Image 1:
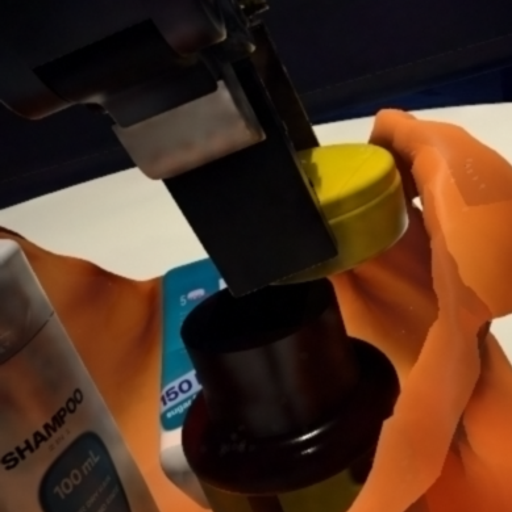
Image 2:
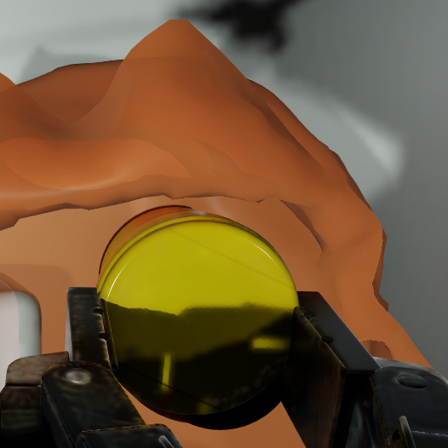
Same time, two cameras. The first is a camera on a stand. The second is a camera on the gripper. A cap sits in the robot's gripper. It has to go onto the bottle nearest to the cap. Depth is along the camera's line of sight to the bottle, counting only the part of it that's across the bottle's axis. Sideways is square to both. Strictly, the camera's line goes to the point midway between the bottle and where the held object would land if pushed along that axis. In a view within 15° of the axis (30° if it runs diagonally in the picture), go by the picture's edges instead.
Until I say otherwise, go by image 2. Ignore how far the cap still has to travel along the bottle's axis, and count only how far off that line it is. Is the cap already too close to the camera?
Yes
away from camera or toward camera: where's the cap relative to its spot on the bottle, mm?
toward camera, 18.4 mm
